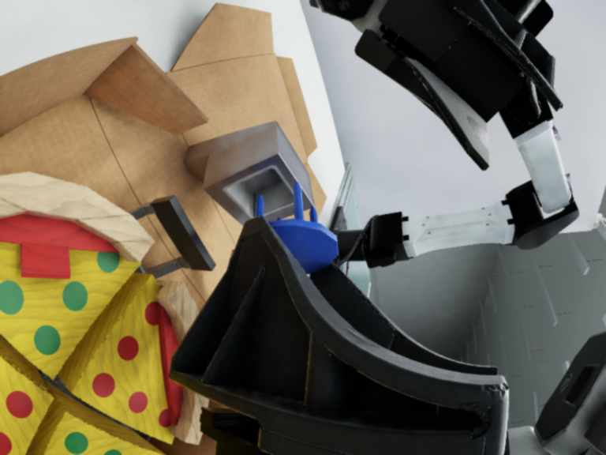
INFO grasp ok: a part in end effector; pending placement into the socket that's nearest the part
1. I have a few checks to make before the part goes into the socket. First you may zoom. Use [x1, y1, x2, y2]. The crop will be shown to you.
[140, 100, 360, 320]
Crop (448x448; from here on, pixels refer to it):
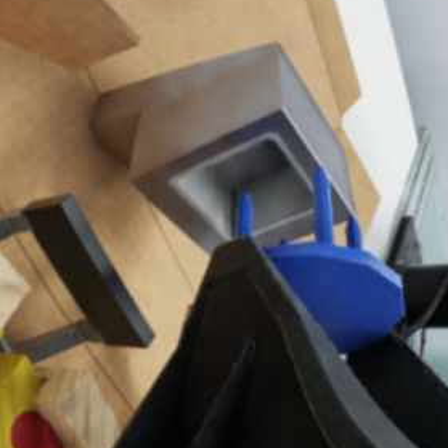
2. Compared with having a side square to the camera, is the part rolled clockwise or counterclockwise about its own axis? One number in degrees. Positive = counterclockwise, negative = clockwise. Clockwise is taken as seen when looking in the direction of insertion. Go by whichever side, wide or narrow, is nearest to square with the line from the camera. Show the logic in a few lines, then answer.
Across its leading end, its midline runs from (261, 220) to (340, 192)
Square to the camera, that would run from (256, 208) to (344, 205)
So it's rolled about 25° counterclockwise
=> 25
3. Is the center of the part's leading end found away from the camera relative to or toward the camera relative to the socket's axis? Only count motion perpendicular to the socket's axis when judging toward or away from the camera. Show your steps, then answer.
Leading end at (300, 206), socket at (250, 193)
Gap along the axis ≈ 5.0 mm
Pushed straight in, it lands at (298, 194)
Its miss has a component of 4.4 px away from the camera
Scale that way ≈ 2.23 px/mm
Offset = 4.4 / 2.23 = 2.0 mm
=> away
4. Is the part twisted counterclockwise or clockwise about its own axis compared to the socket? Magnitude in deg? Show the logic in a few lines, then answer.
Across its leading end, its midline runs from (261, 220) to (340, 192)
Matched to the socket, that would run from (261, 220) to (340, 192)
So it's rolled about 0°
=> 0°
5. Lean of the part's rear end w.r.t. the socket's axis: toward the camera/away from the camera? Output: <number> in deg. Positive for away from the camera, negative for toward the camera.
0
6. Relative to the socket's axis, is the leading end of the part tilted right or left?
right
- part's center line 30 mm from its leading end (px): (303, 290)
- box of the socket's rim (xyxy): [174, 136, 322, 240]
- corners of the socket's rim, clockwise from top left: (174, 181), (271, 136), (322, 205), (232, 240)
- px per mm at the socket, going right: 3.3
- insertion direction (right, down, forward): [-0.11, -0.81, 0.58]
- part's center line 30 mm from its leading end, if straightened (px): (308, 290)
